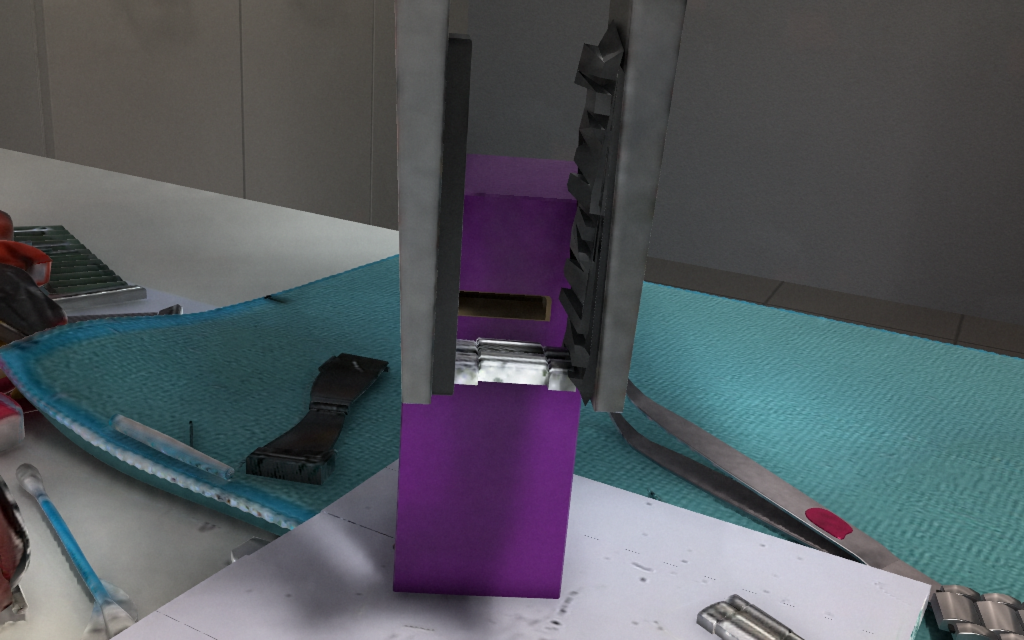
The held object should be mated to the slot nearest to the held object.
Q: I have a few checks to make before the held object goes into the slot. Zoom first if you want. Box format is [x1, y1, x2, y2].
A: [370, 230, 620, 480]
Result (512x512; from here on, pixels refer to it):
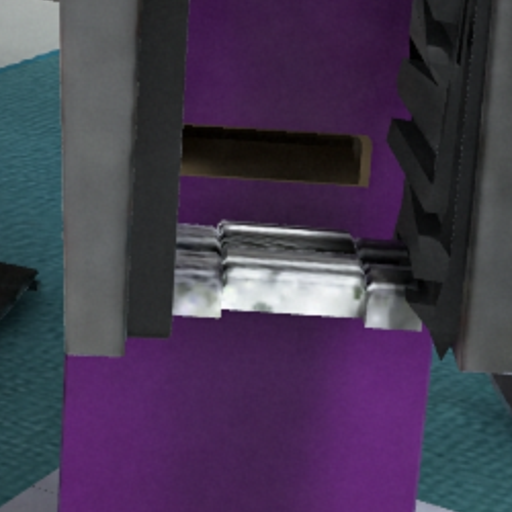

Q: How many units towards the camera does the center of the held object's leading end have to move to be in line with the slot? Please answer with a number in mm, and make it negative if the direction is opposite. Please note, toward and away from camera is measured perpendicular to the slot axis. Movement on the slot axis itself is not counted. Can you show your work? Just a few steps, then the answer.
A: Leading end at (282,238), slot at (250,153)
Gap along the axis ≈ 24.0 mm
Pushed straight in, it lands at (275,133)
Its miss has a component of 19.1 px closer to the camera
Scale that way ≈ 11.25 px/mm
Offset = 19.1 / 11.25 = 1.7 mm
Answer: -1.7

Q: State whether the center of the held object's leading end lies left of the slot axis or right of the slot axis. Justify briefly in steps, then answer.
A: Leading end at (282,238), slot at (250,153)
Gap along the axis ≈ 24.0 mm
Pushed straight in, it lands at (275,133)
Its miss has a component of 26.7 px right
Scale that way ≈ 11.91 px/mm
Offset = 26.7 / 11.91 = 2.2 mm
Answer: Right

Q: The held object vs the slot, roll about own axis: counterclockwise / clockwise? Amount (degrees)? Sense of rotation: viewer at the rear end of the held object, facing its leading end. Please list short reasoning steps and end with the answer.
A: Across its leading end, its midline runs from (216,233) to (348,243)
Matched to the slot, that would run from (216,234) to (348,242)
So it's rolled about 1° clockwise
Answer: Clockwise, 1°

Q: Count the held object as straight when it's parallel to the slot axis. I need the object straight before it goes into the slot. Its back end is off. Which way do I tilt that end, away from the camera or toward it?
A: Away from the camera.

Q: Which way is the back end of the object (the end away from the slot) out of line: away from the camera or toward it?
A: Toward it
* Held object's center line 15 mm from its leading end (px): (293,299)
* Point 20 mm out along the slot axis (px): (252,241)
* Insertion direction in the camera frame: [-0.03, -0.34, 0.94]
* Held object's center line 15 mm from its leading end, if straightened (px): (287,319)
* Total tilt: 6°
